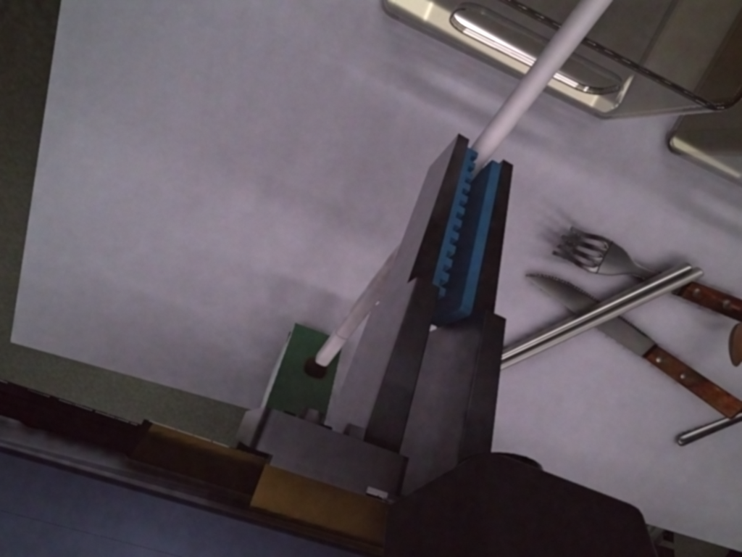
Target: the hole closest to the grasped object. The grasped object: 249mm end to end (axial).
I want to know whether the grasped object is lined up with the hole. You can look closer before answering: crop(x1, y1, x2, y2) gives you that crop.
crop(250, 310, 360, 420)
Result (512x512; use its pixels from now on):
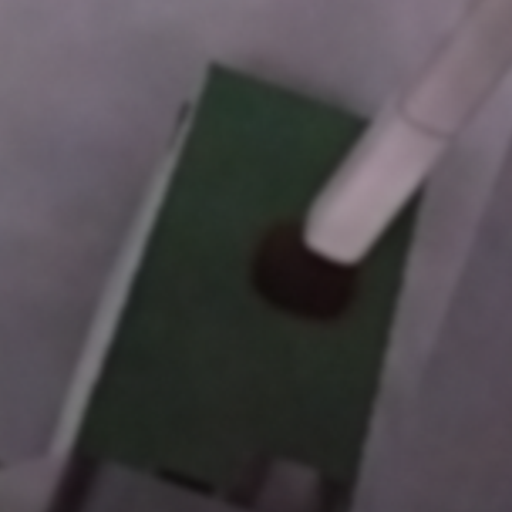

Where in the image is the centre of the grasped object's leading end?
(334, 233)

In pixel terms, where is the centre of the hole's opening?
(306, 271)

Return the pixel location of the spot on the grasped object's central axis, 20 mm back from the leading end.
(407, 137)

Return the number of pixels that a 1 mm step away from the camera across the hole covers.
7.3

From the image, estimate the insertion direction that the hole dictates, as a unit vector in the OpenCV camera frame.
[-0.38, 0.67, 0.63]

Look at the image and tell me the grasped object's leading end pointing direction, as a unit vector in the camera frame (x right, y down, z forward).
[-0.45, 0.62, 0.65]

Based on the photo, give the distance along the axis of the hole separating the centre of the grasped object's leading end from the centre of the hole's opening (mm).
15

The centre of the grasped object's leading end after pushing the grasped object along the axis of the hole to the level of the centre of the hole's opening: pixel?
(293, 306)

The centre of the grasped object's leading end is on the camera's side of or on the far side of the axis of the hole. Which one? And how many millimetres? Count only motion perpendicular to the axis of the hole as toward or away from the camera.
5 mm to the camera's side

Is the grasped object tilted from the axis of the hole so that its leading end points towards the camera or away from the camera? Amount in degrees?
1.4° away

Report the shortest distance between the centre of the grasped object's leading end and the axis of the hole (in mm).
5
